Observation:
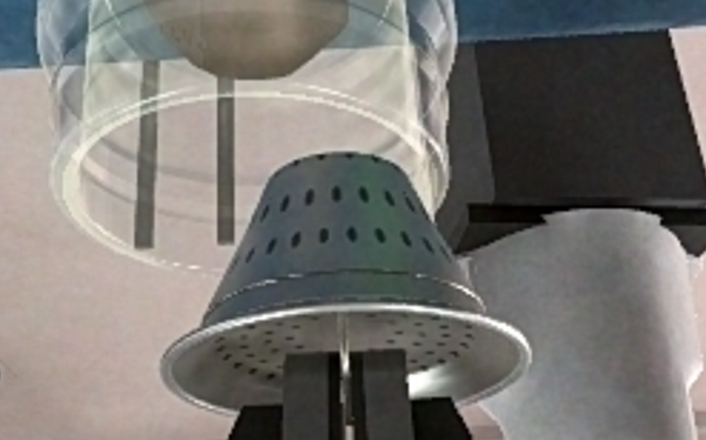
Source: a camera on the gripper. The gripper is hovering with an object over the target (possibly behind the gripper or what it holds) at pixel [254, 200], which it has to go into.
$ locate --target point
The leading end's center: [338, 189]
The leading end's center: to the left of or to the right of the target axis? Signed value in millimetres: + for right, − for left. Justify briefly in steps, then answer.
Leading end at [338, 189], target at [254, 200]
Gap along the axis ≈ 0.4 mm
Pushed straight in, it lands at [337, 187]
Its miss has a component of 84.2 px right
Scale that way ≈ 7.14 px/mm
Offset = 84.2 / 7.14 = 11.8 mm
Answer: 11.8
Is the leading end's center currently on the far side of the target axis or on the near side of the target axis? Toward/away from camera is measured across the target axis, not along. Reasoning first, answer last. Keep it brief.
Leading end at [338, 189], target at [254, 200]
Gap along the axis ≈ 0.4 mm
Pushed straight in, it lands at [337, 187]
Its miss has a component of 10.5 px to the near side
Scale that way ≈ 3.52 px/mm
Offset = 10.5 / 3.52 = 3.0 mm
Answer: near side
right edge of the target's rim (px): [426, 194]
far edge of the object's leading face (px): [336, 224]
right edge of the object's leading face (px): [413, 187]
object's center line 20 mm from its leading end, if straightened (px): [346, 323]
